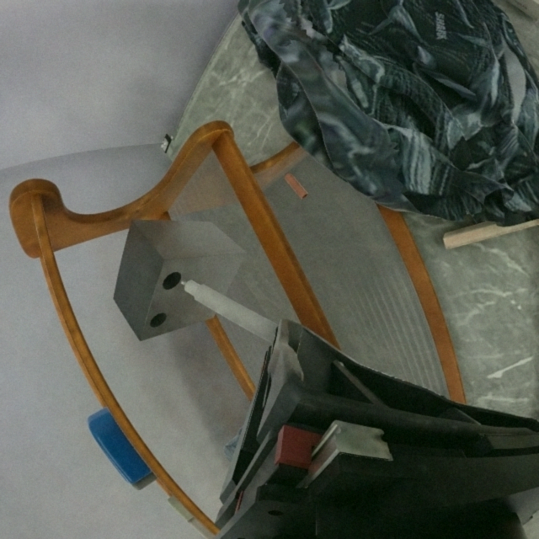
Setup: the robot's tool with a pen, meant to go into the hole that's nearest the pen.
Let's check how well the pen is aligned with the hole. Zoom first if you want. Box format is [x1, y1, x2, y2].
[120, 210, 240, 330]
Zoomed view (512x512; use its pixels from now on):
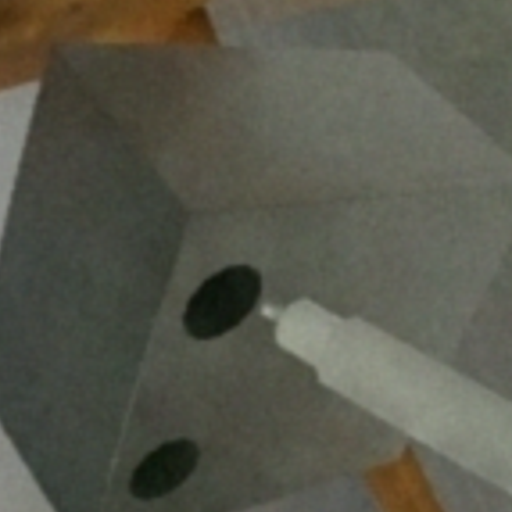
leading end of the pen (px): (264, 305)
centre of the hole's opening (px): (222, 303)
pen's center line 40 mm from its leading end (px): (501, 442)
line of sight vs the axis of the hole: 55°
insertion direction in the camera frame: [-0.71, -0.60, 0.38]
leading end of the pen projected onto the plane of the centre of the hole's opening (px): (229, 265)
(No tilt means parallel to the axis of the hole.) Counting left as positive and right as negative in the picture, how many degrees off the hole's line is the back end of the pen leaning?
-15°
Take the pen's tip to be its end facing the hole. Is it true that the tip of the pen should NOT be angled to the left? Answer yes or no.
yes
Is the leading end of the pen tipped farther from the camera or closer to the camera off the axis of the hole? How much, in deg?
farther, 2°
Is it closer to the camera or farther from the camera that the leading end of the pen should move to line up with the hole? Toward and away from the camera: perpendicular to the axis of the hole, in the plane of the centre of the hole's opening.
farther
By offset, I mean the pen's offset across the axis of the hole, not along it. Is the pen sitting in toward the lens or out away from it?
in
